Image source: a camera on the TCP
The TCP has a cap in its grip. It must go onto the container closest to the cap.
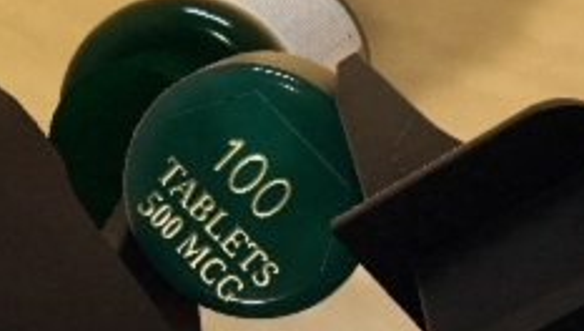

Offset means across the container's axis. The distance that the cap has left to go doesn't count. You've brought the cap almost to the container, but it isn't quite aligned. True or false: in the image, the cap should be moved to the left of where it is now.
True
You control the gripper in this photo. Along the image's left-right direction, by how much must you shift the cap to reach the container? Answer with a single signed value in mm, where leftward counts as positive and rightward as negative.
+26.9 mm
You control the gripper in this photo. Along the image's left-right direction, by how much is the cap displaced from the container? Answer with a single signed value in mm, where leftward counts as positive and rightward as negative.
-26.9 mm
